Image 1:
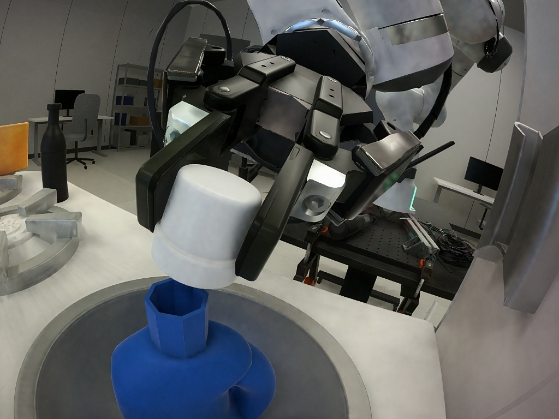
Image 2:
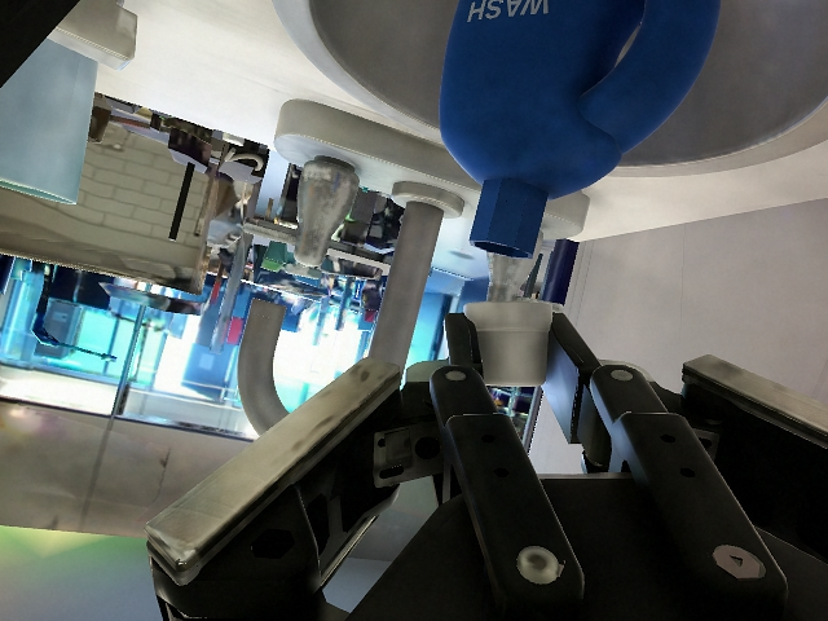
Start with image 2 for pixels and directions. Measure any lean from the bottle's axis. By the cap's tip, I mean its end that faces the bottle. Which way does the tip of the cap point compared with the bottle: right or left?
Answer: Left
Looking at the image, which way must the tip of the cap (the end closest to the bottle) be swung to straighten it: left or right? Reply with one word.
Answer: right
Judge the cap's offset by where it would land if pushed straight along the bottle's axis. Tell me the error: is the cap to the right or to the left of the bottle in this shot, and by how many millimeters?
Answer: To the right, 5.6 millimeters
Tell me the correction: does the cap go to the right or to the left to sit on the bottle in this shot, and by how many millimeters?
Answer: To the left, 5.6 millimeters
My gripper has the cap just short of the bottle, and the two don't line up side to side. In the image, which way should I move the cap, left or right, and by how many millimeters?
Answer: Left, 5.6 mm
